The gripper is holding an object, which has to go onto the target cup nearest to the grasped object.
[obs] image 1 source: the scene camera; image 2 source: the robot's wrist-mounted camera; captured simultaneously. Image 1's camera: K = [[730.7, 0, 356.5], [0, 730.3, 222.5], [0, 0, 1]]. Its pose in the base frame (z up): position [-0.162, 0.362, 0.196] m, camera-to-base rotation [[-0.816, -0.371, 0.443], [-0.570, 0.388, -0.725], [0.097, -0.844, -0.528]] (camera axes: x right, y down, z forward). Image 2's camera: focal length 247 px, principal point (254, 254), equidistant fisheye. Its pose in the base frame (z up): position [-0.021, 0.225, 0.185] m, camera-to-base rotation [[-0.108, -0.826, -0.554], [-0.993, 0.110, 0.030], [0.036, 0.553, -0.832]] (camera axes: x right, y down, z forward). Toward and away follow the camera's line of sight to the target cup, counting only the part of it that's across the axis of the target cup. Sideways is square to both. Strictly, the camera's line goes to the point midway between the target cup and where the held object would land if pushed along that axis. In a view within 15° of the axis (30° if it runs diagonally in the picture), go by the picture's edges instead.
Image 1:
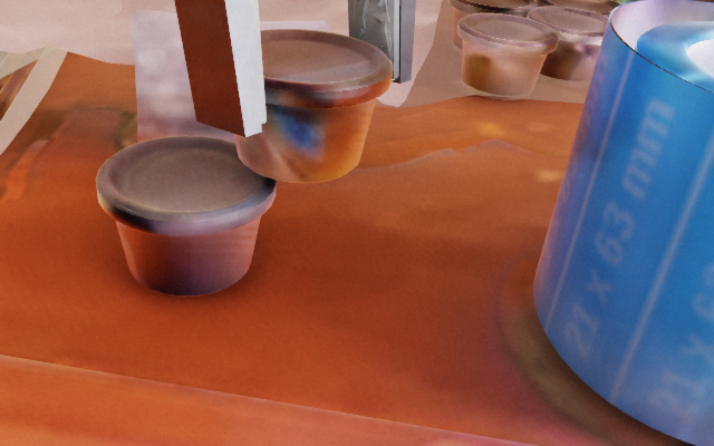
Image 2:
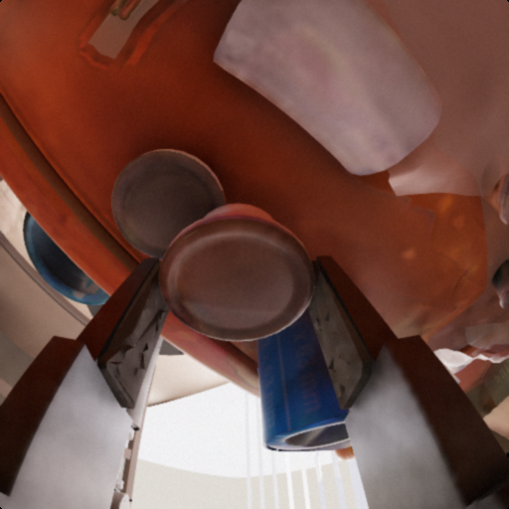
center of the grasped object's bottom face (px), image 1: (299, 156)
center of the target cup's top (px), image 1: (188, 171)
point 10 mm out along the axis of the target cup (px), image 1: (187, 133)
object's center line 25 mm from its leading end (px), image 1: (303, 57)
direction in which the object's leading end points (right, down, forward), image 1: [-0.08, 0.85, 0.52]
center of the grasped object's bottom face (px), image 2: (238, 243)
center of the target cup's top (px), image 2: (164, 212)
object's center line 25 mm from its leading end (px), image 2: (236, 292)
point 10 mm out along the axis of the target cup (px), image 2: (155, 226)
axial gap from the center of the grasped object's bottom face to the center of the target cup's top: 0.0013 m
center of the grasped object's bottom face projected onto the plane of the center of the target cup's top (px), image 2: (238, 241)
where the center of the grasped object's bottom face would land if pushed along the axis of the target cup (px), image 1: (298, 160)
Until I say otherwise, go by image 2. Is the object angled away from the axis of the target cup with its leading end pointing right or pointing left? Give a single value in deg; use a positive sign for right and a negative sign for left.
0
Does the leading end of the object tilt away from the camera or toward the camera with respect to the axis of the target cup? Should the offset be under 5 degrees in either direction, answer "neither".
neither
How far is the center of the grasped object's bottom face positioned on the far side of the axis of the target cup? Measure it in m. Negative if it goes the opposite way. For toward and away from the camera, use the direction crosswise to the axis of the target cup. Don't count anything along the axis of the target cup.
0.0020
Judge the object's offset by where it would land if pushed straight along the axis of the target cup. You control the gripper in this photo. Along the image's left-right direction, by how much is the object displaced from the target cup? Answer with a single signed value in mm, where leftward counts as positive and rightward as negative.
-27.1 mm
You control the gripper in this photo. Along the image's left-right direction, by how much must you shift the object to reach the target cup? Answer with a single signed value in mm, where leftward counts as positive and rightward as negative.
+27.1 mm
